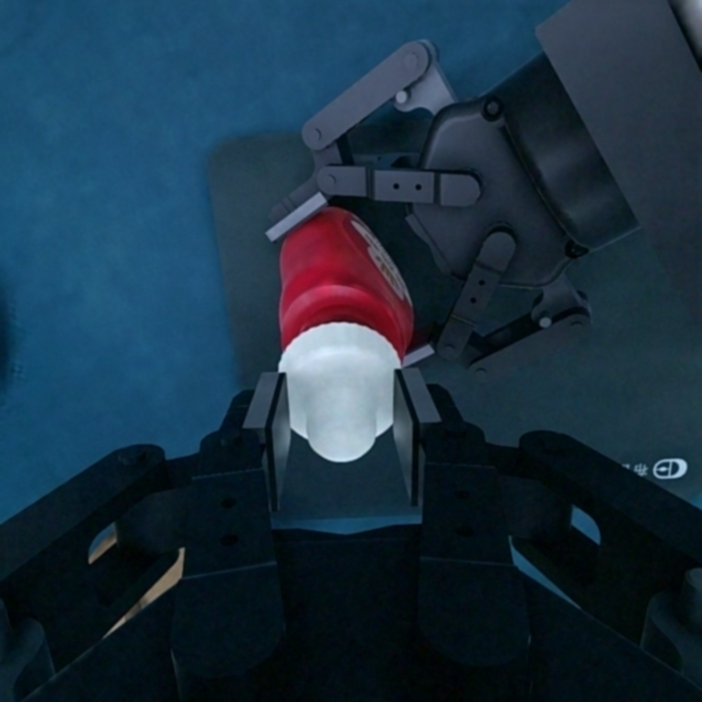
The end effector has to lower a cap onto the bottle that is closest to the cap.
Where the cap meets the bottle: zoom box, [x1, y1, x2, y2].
[240, 260, 450, 470]
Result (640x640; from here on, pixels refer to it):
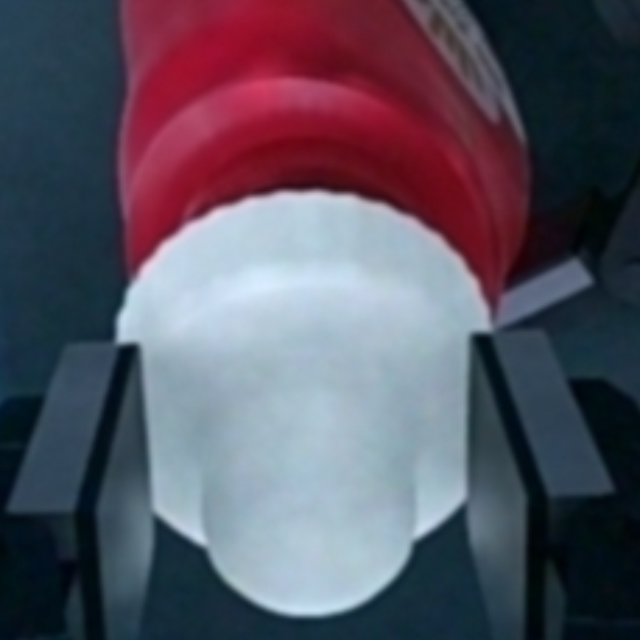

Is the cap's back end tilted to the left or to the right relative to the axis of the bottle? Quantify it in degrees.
5° right

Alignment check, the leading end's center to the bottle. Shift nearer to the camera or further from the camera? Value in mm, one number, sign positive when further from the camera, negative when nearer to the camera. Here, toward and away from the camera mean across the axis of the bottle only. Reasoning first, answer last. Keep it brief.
Leading end at (304, 349), bottle at (303, 299)
Gap along the axis ≈ 8.3 mm
Pushed straight on, it lands at (308, 321)
Its miss has a component of 21.2 px further from the camera
Scale that way ≈ 8.64 px/mm
Offset = 21.2 / 8.64 = 2.5 mm
=> -2.5

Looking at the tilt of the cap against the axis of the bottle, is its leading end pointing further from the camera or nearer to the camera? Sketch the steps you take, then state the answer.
If it were straight, the cap would be seen about 22° from end-on
It's seen about 36° from end-on
Its back end leans 36 - 22 = 14° further from the camera, so its leading end points nearer to the camera
=> Nearer

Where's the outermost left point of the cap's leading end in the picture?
(116, 335)

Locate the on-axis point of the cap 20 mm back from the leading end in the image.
(308, 475)

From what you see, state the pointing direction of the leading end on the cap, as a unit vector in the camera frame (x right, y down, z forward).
[-0.03, -0.55, 0.83]

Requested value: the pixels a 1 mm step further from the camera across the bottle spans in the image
8.7

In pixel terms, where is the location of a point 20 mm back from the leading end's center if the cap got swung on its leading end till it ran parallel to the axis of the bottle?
(294, 430)

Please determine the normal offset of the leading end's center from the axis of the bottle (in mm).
2.6

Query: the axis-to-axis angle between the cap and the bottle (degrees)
14
